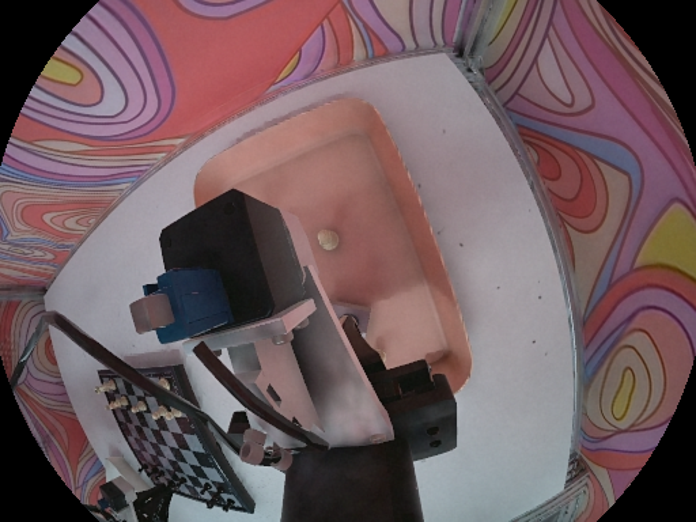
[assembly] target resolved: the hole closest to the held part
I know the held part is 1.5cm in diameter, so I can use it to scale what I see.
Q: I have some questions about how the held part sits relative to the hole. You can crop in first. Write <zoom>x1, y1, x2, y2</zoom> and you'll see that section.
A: <zoom>280, 280, 420, 420</zoom>
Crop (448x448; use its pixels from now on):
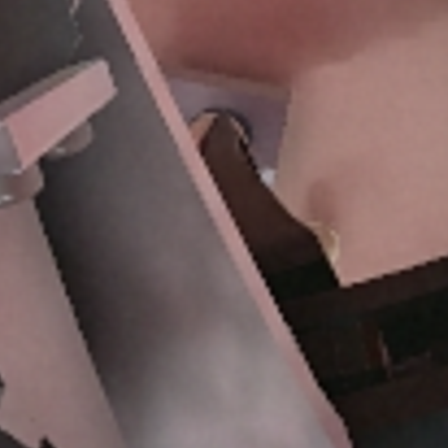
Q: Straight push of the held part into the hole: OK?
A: Yes. It's lined up and straight, so push it straight in.
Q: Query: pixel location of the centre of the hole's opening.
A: (220, 139)
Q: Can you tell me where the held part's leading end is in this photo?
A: (216, 142)
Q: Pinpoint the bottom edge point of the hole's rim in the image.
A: (220, 171)
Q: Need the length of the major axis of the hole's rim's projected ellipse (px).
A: 66 px
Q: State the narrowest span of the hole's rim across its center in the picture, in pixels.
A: 64 px
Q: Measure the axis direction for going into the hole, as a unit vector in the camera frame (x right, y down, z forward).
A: [0.11, 0.04, 0.99]
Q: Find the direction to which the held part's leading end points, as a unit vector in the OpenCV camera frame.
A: [0.14, 0.04, 0.99]
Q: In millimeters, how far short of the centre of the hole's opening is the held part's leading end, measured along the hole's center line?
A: Unclear when looking along the axis: probably 0 to 18 mm. A side view would settle it.
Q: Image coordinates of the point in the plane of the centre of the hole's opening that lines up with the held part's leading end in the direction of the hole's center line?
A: (218, 138)
